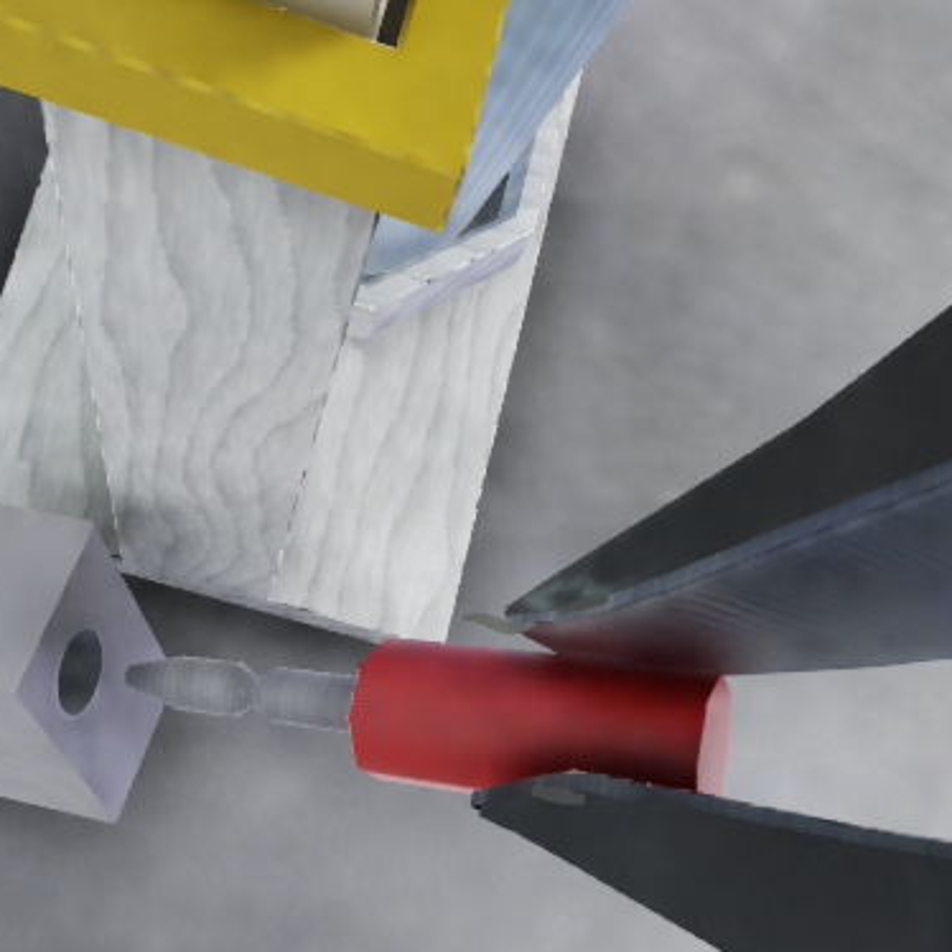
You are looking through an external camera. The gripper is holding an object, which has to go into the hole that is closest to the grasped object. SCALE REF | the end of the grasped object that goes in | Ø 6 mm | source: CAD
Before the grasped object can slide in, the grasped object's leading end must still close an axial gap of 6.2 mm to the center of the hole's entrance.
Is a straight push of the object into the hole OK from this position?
Not yet. Swing the object's back end 4° down in the image and 13° farther from the camera, pivoting on its leading end. Then push it straight in.
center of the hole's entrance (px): [80, 672]
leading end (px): [130, 676]
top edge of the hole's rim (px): [90, 629]
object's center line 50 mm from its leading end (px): [542, 729]
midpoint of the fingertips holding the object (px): [527, 725]
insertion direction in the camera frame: [-0.96, -0.20, 0.19]
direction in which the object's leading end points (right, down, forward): [-0.91, -0.12, 0.40]
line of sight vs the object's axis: 52°
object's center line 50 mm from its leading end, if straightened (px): [558, 767]
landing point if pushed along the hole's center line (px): [81, 665]
